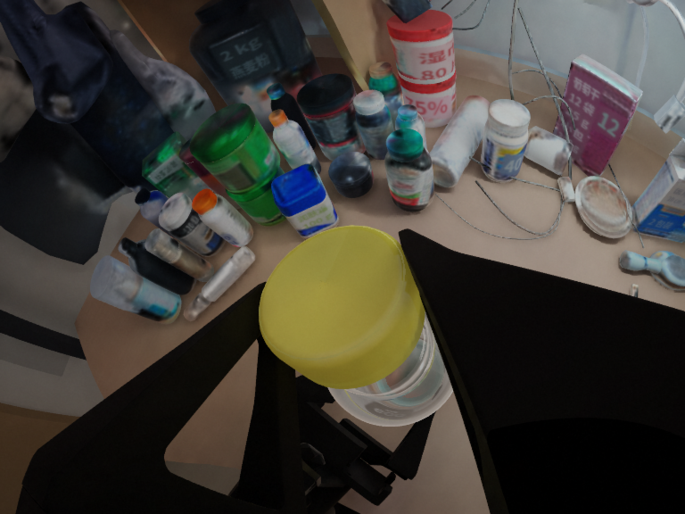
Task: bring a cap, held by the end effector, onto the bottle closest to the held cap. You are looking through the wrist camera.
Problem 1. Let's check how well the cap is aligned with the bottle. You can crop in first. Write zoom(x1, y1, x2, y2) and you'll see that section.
zoom(230, 190, 490, 450)
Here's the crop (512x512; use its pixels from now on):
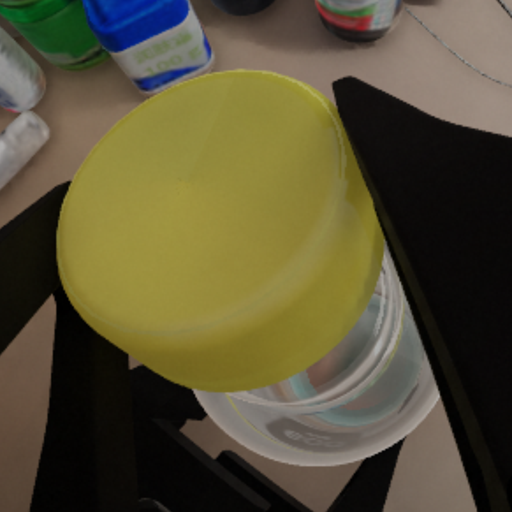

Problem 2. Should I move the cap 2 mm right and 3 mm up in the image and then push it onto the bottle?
Not yet. That move goes the wrong way. Tilt the cap's back end 8° right and 17° down in the image, pivoting on its leading end. Move the cap 2 mm right and 3 mm down in the image. Then guide it straight on.
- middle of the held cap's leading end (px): (242, 255)
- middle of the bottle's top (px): (275, 291)
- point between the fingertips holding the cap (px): (214, 166)
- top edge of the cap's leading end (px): (254, 144)
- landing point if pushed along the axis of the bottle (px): (260, 271)
